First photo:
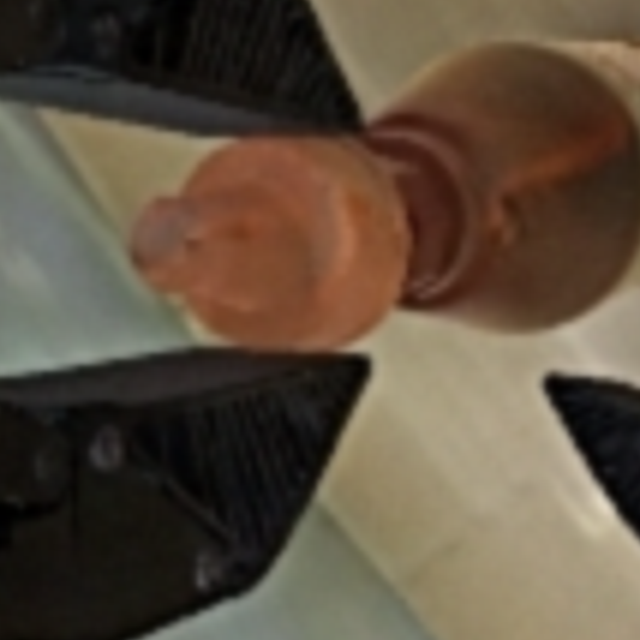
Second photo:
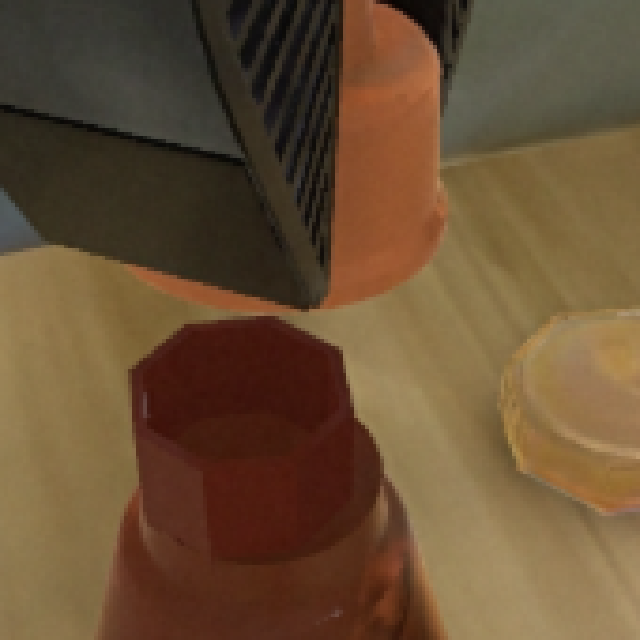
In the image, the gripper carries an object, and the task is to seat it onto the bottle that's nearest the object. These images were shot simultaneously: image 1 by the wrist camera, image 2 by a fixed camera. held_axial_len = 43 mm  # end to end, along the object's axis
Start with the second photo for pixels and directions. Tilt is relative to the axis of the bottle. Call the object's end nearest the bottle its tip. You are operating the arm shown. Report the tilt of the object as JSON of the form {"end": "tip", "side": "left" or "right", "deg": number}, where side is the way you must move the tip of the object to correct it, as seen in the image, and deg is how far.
{"end": "tip", "side": "right", "deg": 2.5}
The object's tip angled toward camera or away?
toward
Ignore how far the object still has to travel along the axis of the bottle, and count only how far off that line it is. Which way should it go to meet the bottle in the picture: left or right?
Left
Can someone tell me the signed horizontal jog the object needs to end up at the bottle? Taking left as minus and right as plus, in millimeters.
-4 mm
